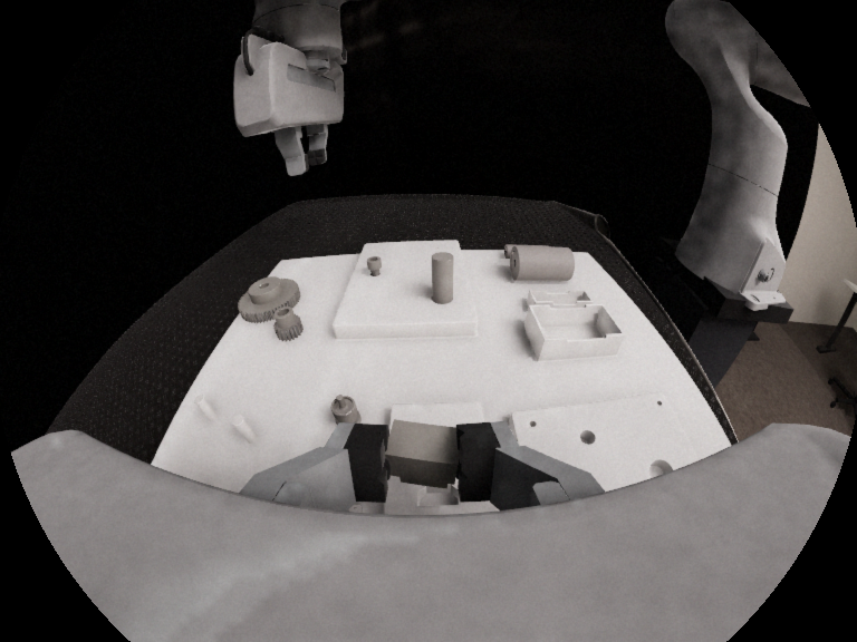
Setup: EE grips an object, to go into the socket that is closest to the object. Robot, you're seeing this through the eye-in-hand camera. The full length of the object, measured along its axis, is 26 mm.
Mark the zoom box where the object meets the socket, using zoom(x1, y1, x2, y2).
zoom(370, 420, 500, 550)
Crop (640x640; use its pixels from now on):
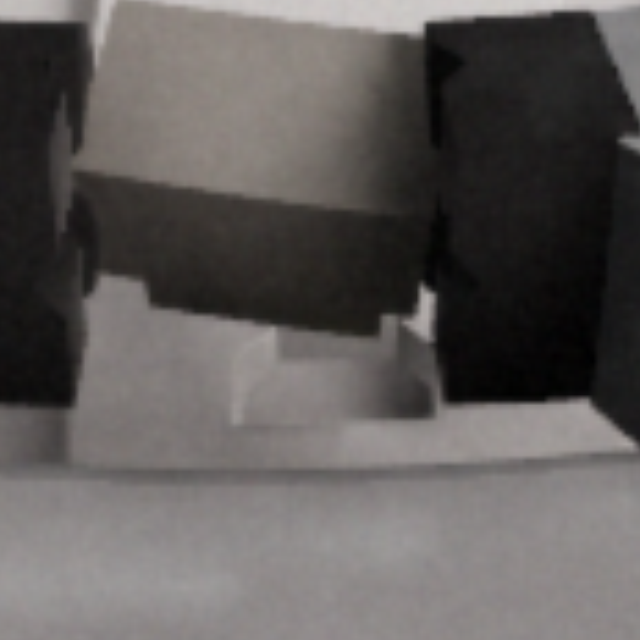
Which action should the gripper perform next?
Shift the object 4.9 mm to the right and 3.0 mm away from the viewer. Then push it straight in.
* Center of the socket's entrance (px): (338, 371)
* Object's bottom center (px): (272, 274)
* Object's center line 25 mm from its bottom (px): (266, 111)
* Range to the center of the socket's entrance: 14.2 cm
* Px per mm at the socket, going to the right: 11.1
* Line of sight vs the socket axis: 19.4°
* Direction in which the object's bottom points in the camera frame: [0.01, 0.79, 0.61]
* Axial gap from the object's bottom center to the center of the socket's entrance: 31.1 mm
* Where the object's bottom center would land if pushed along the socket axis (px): (284, 403)
